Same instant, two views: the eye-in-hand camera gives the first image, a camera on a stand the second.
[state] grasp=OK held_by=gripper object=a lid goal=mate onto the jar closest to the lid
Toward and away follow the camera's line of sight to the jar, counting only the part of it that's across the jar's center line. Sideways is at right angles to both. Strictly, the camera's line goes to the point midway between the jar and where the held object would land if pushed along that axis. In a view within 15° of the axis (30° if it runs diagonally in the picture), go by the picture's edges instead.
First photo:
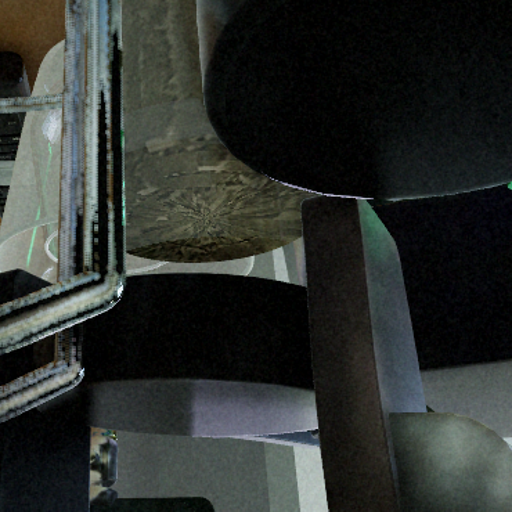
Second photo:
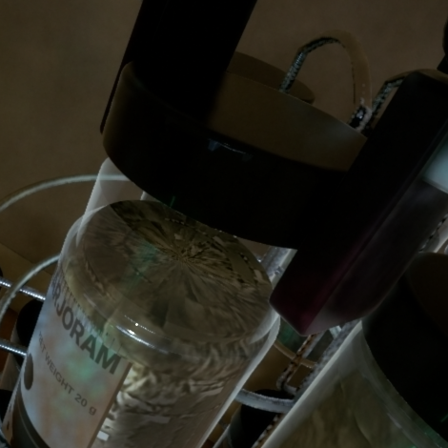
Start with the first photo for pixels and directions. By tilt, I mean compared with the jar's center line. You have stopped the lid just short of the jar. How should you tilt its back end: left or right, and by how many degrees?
Right, 3°

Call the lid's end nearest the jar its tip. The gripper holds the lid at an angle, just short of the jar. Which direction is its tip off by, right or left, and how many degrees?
Right, 3 degrees

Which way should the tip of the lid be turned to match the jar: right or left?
Left

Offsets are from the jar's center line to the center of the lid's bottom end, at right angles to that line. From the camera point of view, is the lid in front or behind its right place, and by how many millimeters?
In front, 2 mm

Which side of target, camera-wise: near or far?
Near.

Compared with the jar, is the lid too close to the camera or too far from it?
Too close

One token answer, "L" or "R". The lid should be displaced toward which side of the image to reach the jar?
R

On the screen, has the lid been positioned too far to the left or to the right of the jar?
It has been positioned too far to the left.

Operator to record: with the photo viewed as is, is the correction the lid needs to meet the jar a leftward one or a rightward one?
Rightward

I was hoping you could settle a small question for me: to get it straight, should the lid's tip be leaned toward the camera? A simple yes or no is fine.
No

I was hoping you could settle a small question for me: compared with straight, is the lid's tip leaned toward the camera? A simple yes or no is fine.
Yes
